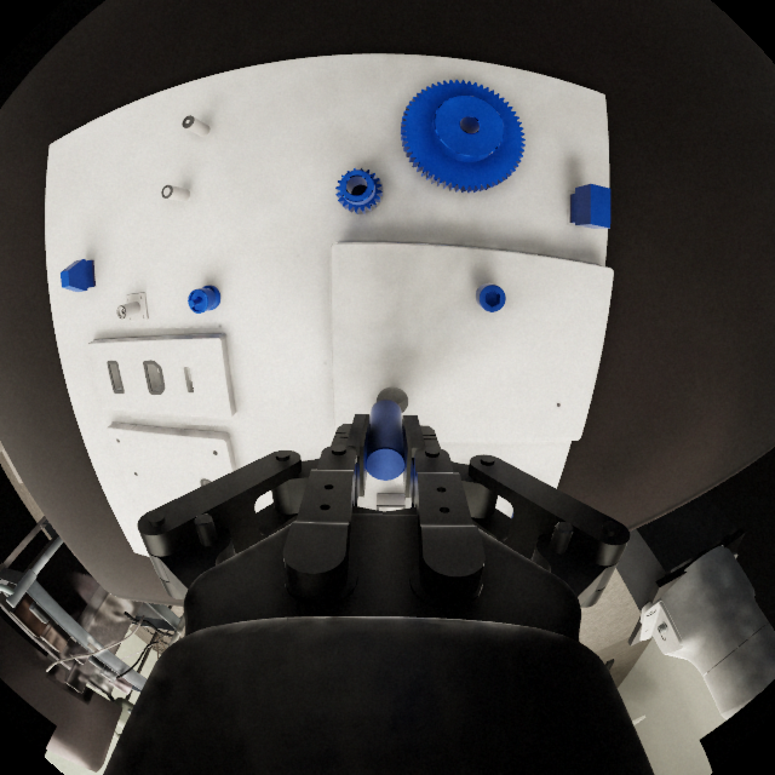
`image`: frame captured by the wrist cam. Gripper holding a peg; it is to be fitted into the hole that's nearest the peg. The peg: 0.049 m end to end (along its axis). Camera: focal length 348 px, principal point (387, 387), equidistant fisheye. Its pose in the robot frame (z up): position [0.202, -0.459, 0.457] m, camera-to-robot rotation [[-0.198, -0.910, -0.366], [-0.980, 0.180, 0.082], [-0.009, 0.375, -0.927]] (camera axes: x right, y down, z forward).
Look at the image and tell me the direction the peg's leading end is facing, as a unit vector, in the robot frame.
[-0.02, 0.01, -1.00]
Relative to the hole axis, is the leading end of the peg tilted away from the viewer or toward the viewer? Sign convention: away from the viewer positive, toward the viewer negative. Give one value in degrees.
+1
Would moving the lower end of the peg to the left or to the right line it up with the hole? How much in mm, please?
right, 3.3 mm
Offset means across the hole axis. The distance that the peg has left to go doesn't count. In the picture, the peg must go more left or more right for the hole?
More right
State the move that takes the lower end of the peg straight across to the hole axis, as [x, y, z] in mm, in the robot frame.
[3.8, -4.1, 0.0]
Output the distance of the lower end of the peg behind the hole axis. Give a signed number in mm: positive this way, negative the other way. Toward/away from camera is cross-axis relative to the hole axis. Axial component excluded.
+4.5
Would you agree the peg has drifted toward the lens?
No
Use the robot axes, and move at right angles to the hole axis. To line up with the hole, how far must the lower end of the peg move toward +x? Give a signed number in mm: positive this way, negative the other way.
+3.8
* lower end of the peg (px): (386, 412)
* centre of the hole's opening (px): (392, 401)
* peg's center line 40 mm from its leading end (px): (385, 453)
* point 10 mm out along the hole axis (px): (392, 410)
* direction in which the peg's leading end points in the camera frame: [0.00, -0.36, 0.93]
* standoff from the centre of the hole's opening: 4.1 mm
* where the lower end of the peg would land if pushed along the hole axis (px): (386, 409)
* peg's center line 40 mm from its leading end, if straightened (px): (384, 454)
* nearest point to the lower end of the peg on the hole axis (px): (392, 405)
